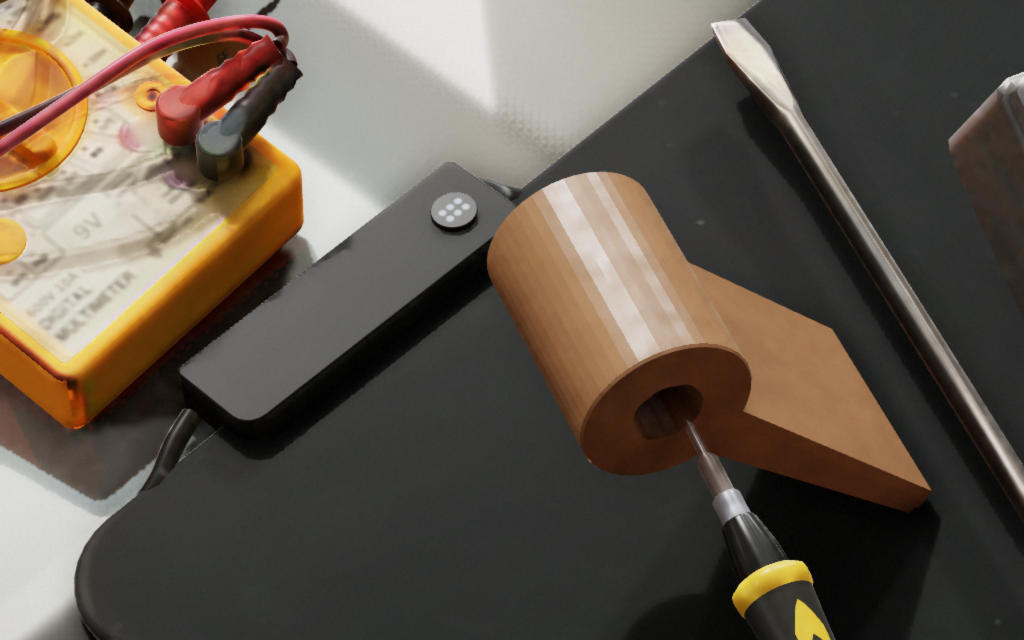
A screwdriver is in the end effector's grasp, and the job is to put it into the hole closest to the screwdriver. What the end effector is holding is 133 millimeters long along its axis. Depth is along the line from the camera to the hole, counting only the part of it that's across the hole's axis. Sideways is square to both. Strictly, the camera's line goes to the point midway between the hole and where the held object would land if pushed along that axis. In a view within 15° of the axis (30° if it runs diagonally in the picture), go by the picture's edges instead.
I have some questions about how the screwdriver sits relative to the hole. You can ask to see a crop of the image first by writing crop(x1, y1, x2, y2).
crop(550, 340, 790, 580)
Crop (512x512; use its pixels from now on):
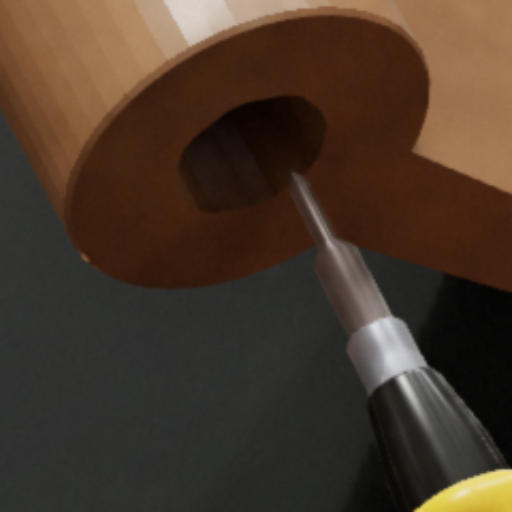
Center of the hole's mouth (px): (251, 154)
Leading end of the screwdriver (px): (289, 168)
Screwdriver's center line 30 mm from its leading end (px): (443, 471)
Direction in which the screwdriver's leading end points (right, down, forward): [-0.39, -0.81, 0.44]
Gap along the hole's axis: 0.9 mm
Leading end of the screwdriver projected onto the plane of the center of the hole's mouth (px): (285, 160)
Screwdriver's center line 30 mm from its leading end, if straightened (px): (440, 435)

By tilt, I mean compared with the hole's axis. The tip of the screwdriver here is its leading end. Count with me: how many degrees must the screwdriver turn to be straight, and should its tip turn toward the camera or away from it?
11 degrees, away from the camera.

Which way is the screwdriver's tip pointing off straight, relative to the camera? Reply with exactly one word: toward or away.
toward

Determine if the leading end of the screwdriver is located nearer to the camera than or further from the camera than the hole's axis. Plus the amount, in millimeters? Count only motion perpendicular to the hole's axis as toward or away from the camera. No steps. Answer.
Further, 3.2 mm

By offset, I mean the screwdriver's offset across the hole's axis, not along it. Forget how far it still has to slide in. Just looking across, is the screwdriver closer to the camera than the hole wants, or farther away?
farther away
